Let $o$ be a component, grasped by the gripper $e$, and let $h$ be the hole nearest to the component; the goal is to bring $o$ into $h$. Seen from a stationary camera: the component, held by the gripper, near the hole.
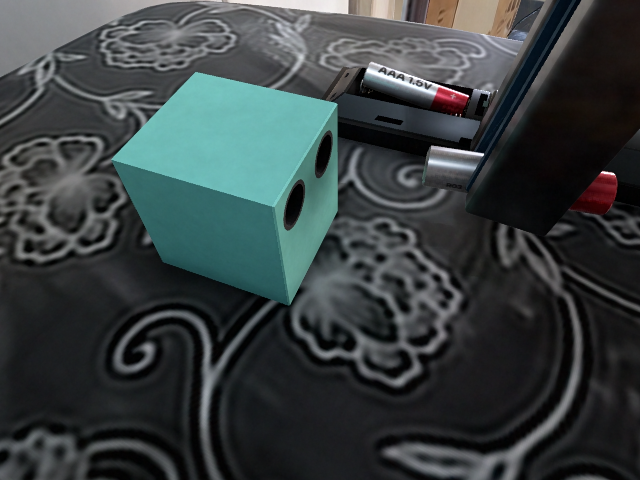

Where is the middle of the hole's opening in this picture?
x=324, y=154

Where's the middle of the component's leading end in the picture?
x=424, y=165

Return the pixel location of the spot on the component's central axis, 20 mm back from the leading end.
x=506, y=178

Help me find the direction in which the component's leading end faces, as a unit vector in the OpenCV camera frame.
[-0.97, -0.19, 0.18]

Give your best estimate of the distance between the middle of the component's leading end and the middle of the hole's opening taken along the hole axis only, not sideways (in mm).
28

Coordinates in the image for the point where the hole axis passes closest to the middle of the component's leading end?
x=422, y=179

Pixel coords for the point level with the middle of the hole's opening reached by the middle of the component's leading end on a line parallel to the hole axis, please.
x=322, y=140

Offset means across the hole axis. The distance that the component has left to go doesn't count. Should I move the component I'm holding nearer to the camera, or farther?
I should move it farther.

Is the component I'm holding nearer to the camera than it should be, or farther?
It's nearer than it should be.

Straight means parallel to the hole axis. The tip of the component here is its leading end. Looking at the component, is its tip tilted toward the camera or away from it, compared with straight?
toward

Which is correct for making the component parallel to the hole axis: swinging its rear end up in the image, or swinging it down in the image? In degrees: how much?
5° down

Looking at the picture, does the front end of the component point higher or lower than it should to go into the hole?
lower
